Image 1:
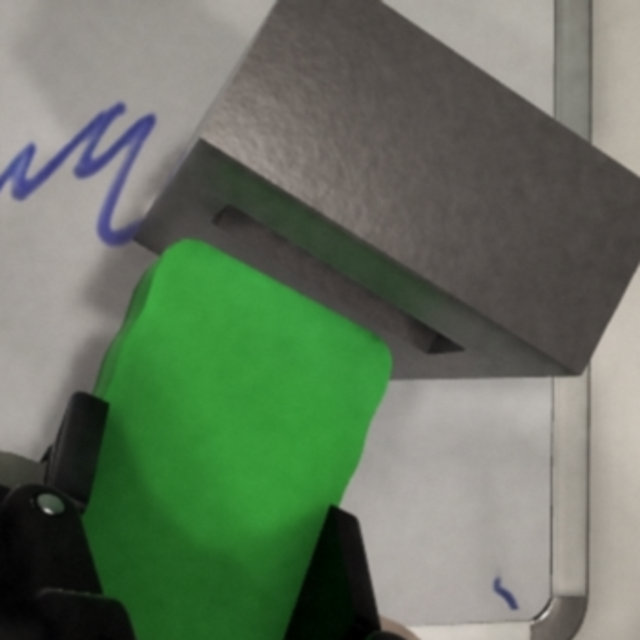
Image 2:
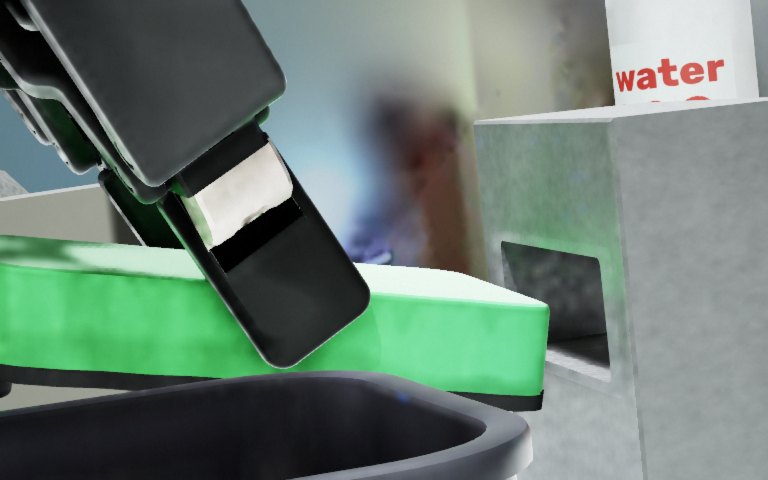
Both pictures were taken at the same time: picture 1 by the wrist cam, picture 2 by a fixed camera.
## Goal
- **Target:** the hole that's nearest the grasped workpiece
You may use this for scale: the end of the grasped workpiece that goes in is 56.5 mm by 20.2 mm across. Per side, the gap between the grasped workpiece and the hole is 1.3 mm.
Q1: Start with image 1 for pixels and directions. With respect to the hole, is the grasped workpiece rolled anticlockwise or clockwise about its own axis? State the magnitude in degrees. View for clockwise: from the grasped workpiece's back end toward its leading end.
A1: 3 deg clockwise

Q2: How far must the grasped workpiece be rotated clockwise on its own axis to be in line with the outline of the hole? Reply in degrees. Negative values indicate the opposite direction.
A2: -3

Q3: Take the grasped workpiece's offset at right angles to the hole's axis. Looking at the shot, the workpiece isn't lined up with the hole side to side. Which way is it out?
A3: Left

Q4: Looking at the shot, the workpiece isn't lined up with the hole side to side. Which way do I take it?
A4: Right

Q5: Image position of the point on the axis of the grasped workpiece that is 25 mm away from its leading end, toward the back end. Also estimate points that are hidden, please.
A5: (235, 399)

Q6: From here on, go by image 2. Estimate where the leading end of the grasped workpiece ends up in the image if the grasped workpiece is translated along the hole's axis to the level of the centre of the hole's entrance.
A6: (539, 332)

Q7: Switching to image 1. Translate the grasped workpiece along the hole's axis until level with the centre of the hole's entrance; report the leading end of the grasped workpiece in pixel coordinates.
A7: (293, 266)

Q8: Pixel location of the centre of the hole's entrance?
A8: (335, 284)

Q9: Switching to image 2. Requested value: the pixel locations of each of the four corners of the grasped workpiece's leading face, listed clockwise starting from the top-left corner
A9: (464, 272), (559, 305), (547, 411), (454, 365)

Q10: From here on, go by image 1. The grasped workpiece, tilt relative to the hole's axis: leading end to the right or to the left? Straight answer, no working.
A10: Left

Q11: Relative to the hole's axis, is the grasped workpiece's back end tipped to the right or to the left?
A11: Right

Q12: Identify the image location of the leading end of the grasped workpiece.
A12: (276, 296)

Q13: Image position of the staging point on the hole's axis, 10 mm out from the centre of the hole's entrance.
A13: (313, 324)

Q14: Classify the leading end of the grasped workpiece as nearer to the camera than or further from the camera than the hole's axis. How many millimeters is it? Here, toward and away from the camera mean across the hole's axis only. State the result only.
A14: 4.3 mm further

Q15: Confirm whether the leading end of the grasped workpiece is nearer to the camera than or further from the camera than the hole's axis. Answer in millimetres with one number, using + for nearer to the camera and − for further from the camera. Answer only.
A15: -4.3

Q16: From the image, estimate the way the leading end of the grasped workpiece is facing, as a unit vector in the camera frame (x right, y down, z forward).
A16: [0.36, -0.89, 0.27]

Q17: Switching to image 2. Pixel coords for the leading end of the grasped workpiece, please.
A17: (503, 337)

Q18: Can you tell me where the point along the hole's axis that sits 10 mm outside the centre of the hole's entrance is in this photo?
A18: (503, 313)

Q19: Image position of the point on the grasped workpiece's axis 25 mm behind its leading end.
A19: (385, 330)

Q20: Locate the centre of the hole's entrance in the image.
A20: (551, 306)

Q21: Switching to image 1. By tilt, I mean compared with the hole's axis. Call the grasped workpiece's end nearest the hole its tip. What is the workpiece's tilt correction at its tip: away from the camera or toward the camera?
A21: The tip needs 10° toward the camera.
